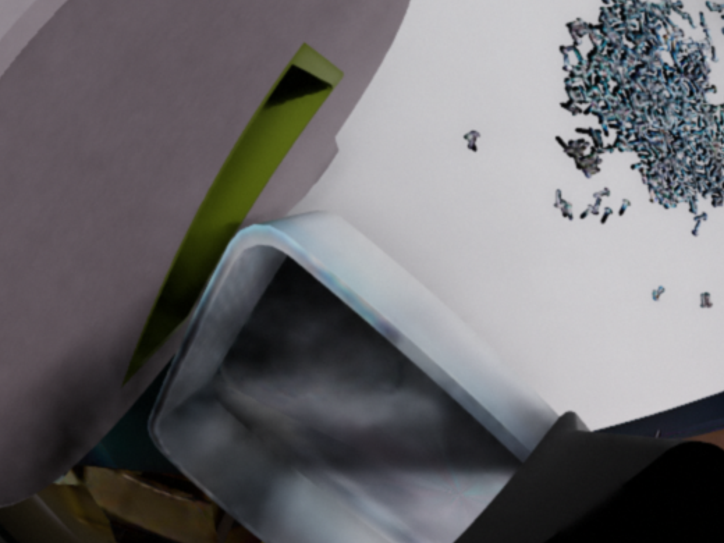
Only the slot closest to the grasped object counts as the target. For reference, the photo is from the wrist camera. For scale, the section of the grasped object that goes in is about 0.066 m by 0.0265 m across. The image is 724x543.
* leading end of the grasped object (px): [215, 326]
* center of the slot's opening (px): [217, 230]
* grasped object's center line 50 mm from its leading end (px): [388, 473]
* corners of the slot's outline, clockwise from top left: [292, 64], [334, 86], [187, 316], [127, 376]
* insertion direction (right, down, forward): [-0.79, -0.58, -0.19]
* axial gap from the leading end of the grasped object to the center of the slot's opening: 9.6 mm
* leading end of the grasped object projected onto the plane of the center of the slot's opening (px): [181, 301]
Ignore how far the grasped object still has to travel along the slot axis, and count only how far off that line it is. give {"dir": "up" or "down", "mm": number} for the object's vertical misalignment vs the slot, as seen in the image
{"dir": "down", "mm": 15.9}
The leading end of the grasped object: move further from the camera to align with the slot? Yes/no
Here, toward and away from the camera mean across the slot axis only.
no
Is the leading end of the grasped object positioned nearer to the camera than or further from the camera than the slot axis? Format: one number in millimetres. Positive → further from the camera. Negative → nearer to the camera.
+12.3
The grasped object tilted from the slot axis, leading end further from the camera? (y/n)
yes
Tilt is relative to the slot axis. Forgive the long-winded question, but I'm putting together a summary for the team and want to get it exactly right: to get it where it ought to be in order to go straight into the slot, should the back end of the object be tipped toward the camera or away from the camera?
Away
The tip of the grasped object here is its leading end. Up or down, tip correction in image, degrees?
Down 4°
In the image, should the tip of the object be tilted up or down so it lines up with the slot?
down
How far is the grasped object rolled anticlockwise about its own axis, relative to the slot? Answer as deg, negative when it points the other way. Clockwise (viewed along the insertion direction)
0
